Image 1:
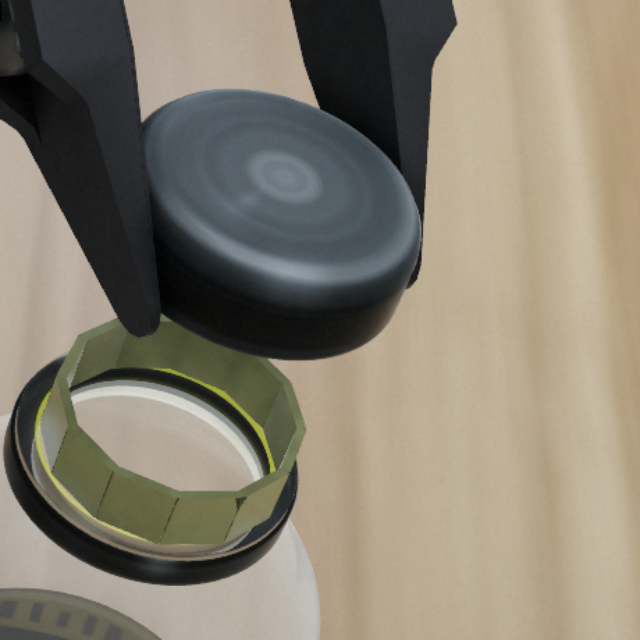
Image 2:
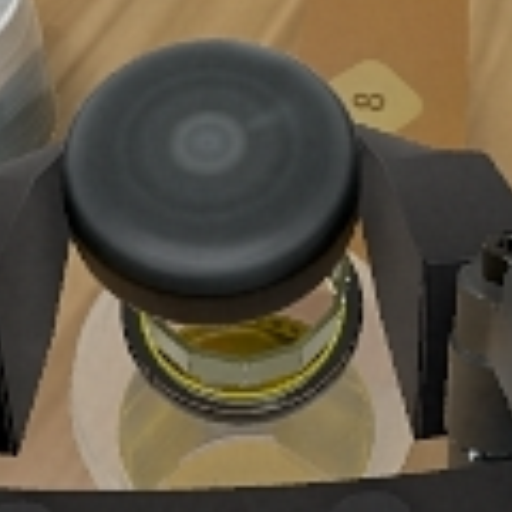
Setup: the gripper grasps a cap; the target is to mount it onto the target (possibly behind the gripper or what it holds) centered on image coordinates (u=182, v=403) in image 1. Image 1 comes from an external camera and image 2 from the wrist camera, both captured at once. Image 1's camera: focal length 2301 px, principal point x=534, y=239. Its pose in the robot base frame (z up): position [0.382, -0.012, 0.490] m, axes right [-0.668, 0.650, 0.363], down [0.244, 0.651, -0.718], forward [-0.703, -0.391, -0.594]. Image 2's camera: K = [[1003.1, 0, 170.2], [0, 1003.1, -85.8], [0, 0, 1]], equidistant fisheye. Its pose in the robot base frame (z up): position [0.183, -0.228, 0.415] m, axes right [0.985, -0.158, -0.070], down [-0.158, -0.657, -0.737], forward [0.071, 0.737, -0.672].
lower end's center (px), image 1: x=253, y=251
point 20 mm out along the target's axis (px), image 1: x=223, y=301
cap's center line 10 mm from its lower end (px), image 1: x=276, y=196
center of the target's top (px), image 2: x=242, y=265
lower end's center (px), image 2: x=213, y=196
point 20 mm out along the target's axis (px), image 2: x=240, y=203
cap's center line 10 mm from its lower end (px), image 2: x=209, y=157
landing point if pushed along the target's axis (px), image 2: x=219, y=280
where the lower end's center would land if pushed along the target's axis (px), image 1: x=198, y=385
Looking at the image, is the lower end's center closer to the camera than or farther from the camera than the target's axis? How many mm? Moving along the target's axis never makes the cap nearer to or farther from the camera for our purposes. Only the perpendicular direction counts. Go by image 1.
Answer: 4 mm farther
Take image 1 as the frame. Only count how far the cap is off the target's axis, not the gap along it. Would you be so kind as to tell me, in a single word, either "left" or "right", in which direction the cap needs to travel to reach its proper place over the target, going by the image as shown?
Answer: left
